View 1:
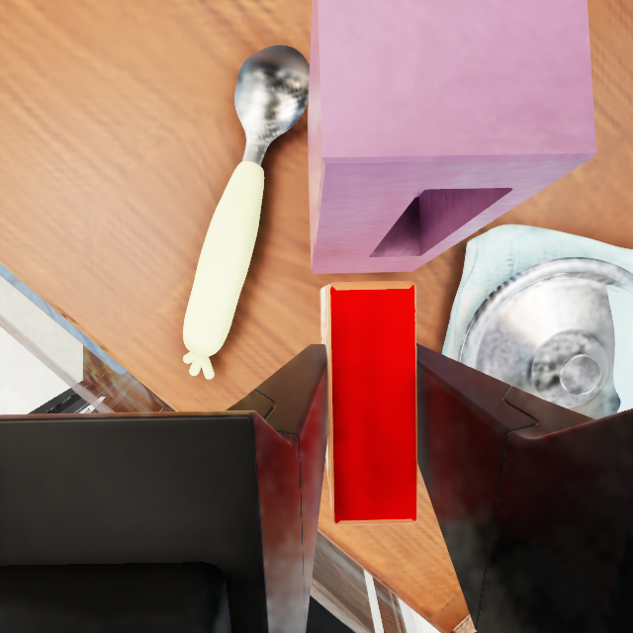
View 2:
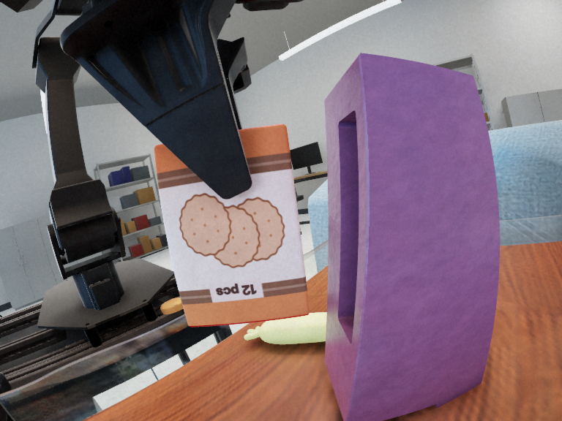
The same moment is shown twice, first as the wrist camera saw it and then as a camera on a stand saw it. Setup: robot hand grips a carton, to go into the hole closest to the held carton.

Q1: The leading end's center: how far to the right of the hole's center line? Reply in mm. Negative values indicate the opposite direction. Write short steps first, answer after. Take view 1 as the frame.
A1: Leading end at (354, 284), hole at (420, 232)
Gap along the axis ≈ 14.2 mm
Pushed straight in, it lands at (352, 233)
Its miss has a component of 68.0 px to the left
Scale that way ≈ 3.68 px/mm
Offset = 68.0 / 3.68 = 18.5 mm
Final answer: -18.5

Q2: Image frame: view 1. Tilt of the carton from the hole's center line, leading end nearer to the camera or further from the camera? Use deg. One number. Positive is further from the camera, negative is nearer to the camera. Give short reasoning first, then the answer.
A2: If it were straight, the carton would be seen about 83° from end-on
It's seen about 89° from end-on
Its rear end leans 89 - 83 = 6° further from the camera, so its leading end points nearer to the camera
Final answer: -6

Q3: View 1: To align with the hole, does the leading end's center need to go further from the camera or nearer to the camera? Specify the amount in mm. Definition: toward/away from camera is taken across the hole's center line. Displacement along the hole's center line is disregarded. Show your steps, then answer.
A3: View 1: leading end at (354, 284), hole at (420, 232)
View 2: leading end at (297, 221), hole at (348, 232)
Let g be the gap along the axis, d the offset away from view 1's camera, and s the offset to the right in view 1
s ≈ -18.5 mm
In view 1 it looks 12.6 mm out along the axis: 0.98 g + 0.22 d + 0.02 s = 12.6
In view 2 it looks -5.0 mm across the axis (down is positive): 1.0 d + 0.03 s = -5.0
Solving: g = 14.2 mm, d = -4.4 mm
Final answer: Further, 4.4 mm

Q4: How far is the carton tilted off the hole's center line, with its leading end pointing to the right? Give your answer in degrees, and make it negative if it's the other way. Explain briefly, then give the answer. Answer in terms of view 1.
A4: Leading end at (354, 284)
30 mm back along its center line: (356, 394)
If it were straight, that would be at (358, 395)
The difference has a component of 2.6 px to the left
At about 3.68 px/mm, that's 2.6 / 3.68 = 0.7 mm
Its rear end leans asin(0.7 / 30) = 1° that way, so its leading end points to the right
Final answer: 1

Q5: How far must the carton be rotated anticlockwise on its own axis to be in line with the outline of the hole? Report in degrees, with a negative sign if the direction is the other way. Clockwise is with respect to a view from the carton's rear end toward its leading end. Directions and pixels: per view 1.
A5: -1
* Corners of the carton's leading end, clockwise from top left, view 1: (319, 287), (327, 282), (417, 280), (369, 286)
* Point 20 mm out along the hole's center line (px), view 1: (423, 304)
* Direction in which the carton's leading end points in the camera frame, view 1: [-0.02, -1.00, -0.05]
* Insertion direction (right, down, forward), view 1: [-0.03, -1.00, 0.05]
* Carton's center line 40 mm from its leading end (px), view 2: (194, 235)
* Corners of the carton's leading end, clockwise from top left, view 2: (286, 122), (310, 316), (304, 297), (283, 132)
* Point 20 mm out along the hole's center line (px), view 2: (285, 235)
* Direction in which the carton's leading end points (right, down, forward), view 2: [0.99, -0.14, 0.03]
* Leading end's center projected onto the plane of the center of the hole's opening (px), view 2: (333, 220)

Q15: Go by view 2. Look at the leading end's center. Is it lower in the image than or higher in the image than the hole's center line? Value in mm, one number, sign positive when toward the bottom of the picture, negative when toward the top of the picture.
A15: -4.5

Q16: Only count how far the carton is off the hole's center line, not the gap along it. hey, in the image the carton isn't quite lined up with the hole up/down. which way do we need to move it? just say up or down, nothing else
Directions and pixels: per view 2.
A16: down
